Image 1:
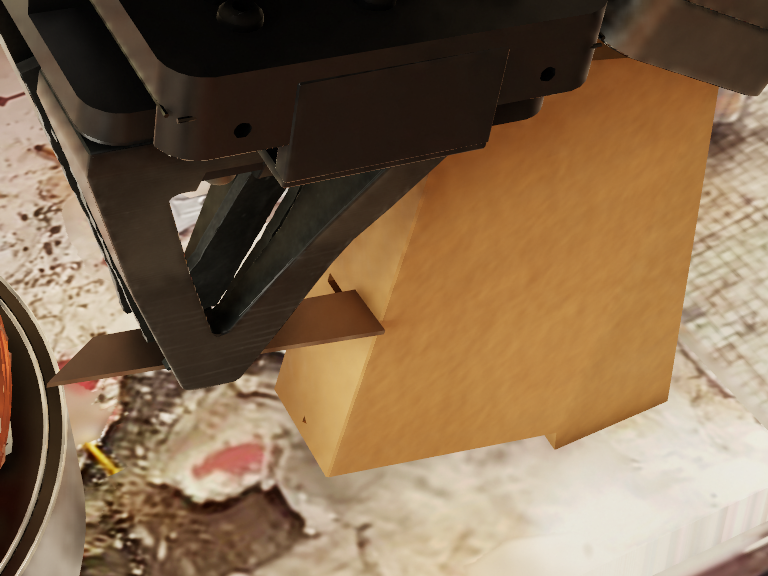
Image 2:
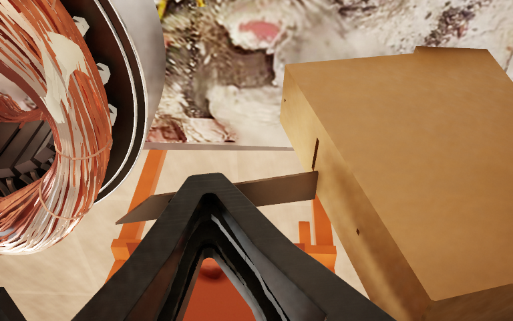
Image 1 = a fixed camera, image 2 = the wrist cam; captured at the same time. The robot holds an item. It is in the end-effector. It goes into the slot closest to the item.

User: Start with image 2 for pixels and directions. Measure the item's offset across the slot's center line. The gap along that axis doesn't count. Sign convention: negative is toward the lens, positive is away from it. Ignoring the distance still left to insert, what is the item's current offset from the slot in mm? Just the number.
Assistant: 2.7
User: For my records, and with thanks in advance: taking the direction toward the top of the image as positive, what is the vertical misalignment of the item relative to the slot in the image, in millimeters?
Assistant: -9.9 mm
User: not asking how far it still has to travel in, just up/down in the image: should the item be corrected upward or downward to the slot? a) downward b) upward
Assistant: b
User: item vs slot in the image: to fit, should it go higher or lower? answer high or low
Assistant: high
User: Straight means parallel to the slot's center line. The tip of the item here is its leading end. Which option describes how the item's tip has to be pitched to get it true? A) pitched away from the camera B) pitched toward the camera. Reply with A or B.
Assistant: A
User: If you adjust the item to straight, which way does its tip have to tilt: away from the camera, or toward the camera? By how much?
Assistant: Away from the camera, 2 degrees
